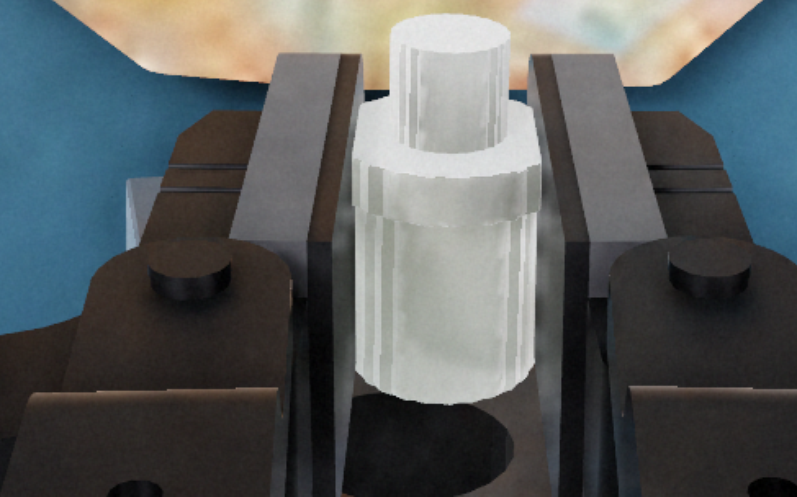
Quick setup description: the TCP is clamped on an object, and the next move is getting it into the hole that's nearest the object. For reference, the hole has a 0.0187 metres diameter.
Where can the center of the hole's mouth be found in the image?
[402, 444]
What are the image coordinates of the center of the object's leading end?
[442, 362]
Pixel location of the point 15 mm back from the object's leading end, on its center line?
[446, 189]
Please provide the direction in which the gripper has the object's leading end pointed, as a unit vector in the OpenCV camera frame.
[-0.03, 0.95, 0.30]
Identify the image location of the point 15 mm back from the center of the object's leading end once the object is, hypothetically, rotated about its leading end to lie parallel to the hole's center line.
[448, 186]
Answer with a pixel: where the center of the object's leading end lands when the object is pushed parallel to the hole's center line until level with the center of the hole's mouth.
[438, 475]
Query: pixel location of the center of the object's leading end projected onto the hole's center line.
[405, 333]
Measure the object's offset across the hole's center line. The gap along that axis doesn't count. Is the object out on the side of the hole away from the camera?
No
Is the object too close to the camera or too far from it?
Too close
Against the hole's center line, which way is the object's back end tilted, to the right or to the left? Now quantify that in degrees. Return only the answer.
0°
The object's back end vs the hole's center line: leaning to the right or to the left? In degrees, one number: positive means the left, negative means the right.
0
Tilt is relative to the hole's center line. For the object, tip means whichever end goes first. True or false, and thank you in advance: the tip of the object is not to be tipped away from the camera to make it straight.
True
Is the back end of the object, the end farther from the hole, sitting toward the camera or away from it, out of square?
Toward the camera
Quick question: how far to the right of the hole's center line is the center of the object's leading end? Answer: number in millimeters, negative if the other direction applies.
3
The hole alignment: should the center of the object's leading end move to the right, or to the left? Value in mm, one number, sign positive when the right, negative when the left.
-3
